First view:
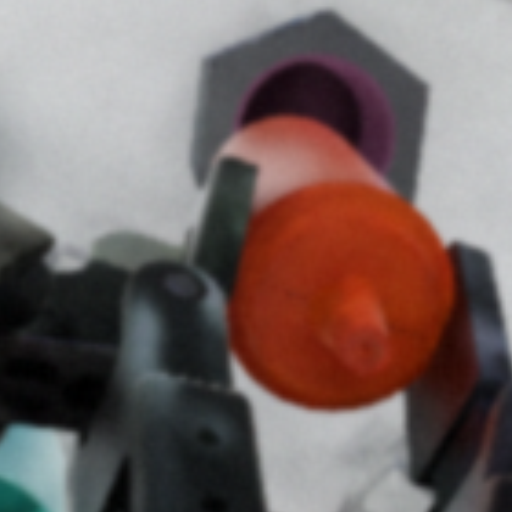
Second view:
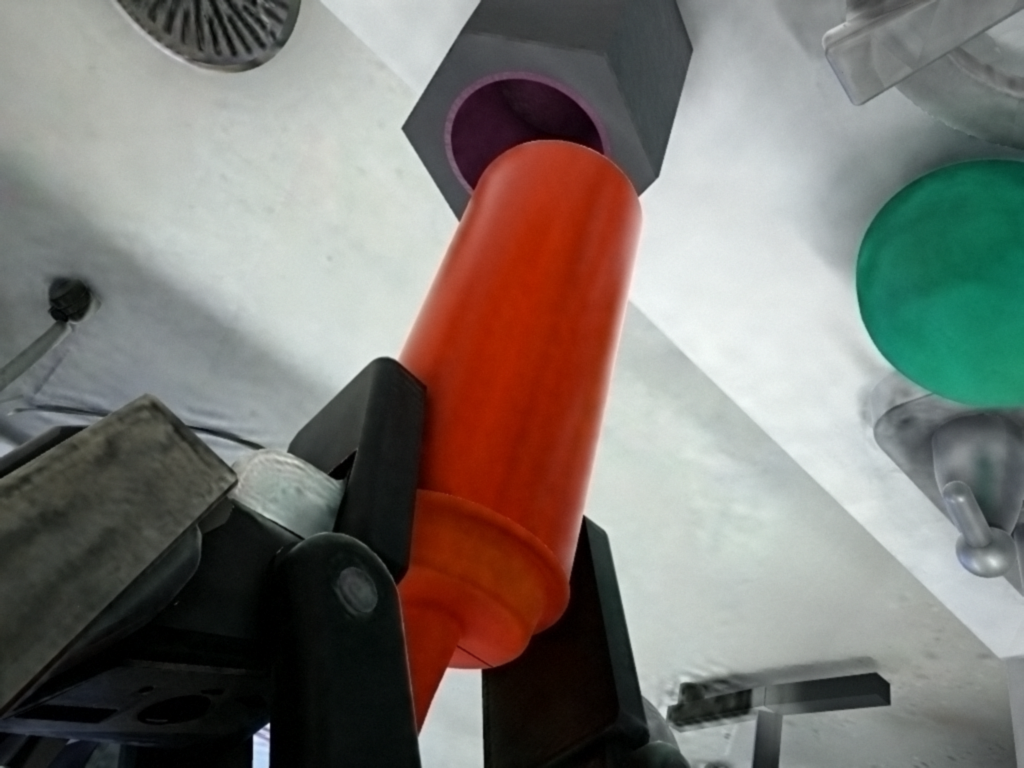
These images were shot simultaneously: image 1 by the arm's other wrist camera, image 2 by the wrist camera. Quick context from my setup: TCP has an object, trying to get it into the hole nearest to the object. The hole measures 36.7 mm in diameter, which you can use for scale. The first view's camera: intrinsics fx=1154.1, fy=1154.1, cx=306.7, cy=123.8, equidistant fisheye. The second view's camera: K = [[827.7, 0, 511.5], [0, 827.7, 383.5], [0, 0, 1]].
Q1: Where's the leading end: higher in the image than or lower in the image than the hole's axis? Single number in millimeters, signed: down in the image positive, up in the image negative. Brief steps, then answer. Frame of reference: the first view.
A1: Leading end at (285,194), hole at (315,136)
Gap along the axis ≈ 27.8 mm
Pushed straight in, it lands at (272,180)
Its miss has a component of 44.1 px down in the image
Scale that way ≈ 4.12 px/mm
Offset = 44.1 / 4.12 = 10.7 mm
Answer: 10.7
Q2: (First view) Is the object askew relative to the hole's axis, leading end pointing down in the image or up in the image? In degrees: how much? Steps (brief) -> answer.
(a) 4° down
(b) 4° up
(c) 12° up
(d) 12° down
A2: Leading end at (285,194)
50 mm back along its center line: (311,246)
If it were straight, that would be at (318,229)
The difference has a component of 17.3 px down in the image
At about 5.63 px/mm, that's 17.3 / 5.63 = 3.1 mm
Its back end leans asin(3.1 / 50) = 4° that way, so its leading end points up in the image
Answer: b
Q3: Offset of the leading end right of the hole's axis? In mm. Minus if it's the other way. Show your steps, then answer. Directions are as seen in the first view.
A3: Leading end at (285,194), hole at (315,136)
Gap along the axis ≈ 27.8 mm
Pushed straight in, it lands at (272,180)
Its miss has a component of 42.2 px left
Scale that way ≈ 4.11 px/mm
Offset = 42.2 / 4.11 = 10.3 mm
Answer: -10.3
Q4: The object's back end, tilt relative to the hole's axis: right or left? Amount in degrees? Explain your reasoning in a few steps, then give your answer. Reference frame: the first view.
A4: Leading end at (285,194)
50 mm back along its center line: (311,246)
If it were straight, that would be at (318,229)
The difference has a component of 6.2 px left
At about 5.66 px/mm, that's 6.2 / 5.66 = 1.1 mm
Its back end leans asin(1.1 / 50) = 1° that way, so its leading end points right
Answer: Left, 1°
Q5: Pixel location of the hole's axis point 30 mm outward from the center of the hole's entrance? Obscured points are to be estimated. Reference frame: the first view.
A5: (334,146)
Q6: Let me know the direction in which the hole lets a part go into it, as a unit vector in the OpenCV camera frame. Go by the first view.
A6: [-0.13, -0.06, 0.99]
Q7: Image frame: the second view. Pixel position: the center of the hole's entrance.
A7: (526,153)
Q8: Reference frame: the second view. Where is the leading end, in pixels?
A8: (557,215)
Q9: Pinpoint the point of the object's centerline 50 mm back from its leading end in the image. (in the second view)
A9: (500,390)
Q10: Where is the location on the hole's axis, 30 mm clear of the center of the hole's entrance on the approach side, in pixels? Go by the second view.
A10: (489,232)
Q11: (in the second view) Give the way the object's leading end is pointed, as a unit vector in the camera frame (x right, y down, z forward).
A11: [0.22, -0.70, 0.68]
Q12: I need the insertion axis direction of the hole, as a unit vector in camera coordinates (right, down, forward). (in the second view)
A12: [0.27, -0.73, 0.63]
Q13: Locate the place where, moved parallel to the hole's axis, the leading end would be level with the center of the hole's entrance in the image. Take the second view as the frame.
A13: (586,142)
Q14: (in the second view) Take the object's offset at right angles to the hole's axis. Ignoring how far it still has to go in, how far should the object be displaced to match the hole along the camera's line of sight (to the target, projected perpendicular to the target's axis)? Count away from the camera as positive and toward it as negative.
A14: +9.3 mm
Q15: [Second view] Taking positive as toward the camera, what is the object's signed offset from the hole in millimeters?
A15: +9.3 mm
